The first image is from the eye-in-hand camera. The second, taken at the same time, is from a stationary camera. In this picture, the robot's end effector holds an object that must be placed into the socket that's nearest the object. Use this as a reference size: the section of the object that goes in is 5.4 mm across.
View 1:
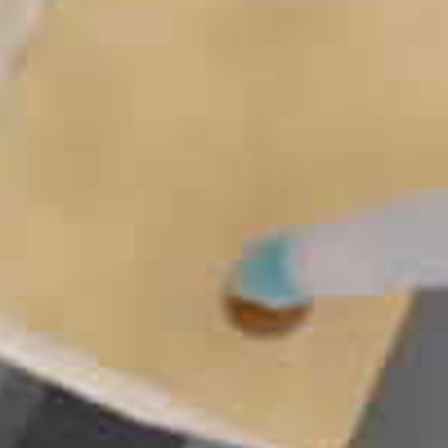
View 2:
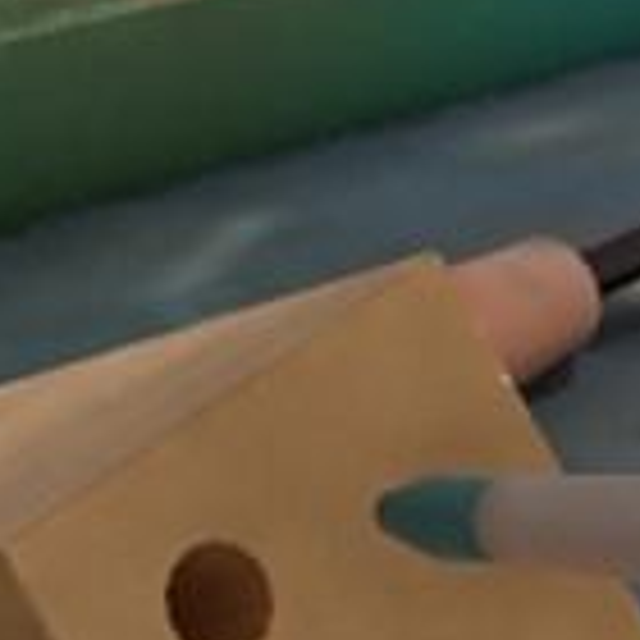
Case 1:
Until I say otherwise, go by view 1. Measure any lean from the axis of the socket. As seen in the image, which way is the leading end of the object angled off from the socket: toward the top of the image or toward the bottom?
bottom
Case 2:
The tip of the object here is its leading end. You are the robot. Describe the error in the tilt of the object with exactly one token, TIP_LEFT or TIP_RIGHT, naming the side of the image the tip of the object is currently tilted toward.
TIP_LEFT
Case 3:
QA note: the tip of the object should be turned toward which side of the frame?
Right
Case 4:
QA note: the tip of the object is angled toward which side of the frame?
Left
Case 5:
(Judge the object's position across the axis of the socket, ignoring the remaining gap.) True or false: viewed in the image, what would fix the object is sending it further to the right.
True
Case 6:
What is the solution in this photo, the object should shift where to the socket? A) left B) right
B
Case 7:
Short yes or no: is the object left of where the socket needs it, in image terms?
Yes
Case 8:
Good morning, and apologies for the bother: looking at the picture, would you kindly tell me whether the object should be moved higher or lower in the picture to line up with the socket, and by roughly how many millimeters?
Lower, by 1 mm
